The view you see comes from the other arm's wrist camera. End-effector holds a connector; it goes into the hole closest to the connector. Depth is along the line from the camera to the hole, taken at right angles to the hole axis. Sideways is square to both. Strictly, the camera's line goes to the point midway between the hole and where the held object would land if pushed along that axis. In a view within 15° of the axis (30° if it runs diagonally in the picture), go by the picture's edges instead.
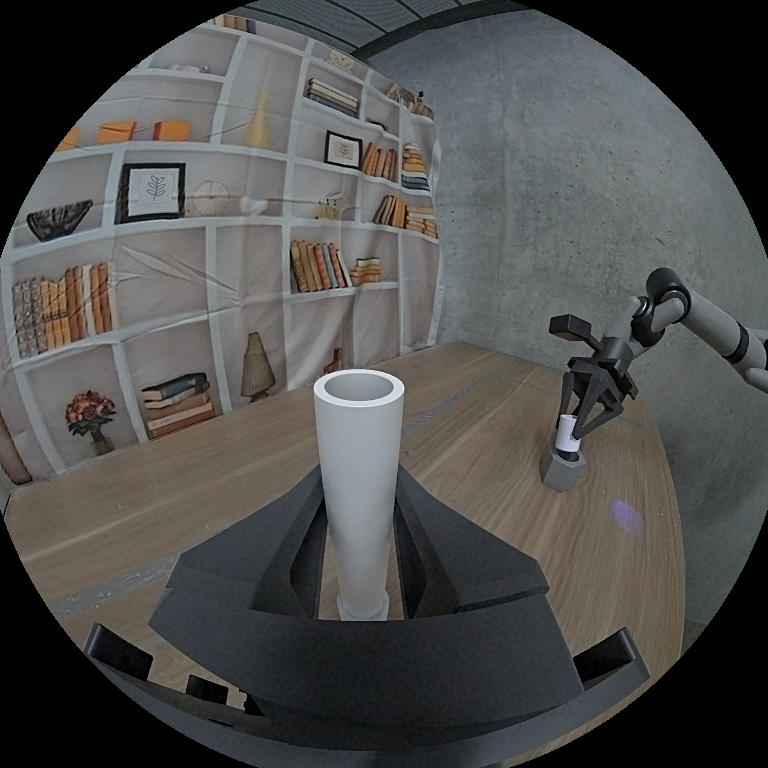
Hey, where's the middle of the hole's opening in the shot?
(567, 454)

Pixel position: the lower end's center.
(566, 448)

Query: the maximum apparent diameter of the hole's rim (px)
24 px

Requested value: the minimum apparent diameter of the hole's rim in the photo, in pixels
13 px

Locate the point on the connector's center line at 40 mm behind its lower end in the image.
(572, 418)

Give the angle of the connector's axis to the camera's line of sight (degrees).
76 degrees

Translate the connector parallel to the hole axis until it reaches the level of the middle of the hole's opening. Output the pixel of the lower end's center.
(563, 455)

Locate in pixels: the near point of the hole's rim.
(565, 460)

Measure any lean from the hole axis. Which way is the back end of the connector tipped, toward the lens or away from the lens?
Away from the lens

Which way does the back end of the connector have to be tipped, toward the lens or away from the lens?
Toward the lens

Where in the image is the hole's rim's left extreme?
(556, 449)

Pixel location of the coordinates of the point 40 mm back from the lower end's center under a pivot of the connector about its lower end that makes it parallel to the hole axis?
(576, 422)

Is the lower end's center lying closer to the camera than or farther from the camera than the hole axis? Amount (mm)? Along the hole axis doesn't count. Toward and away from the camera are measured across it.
Can't tell exactly from this view: somewhere between 13 mm closer and 1 mm closer. I'd look again from closer, or from another side.

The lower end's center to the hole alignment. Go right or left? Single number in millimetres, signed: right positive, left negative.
+5

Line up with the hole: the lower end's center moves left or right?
right

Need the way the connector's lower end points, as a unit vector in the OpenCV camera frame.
[-0.07, 0.99, 0.10]
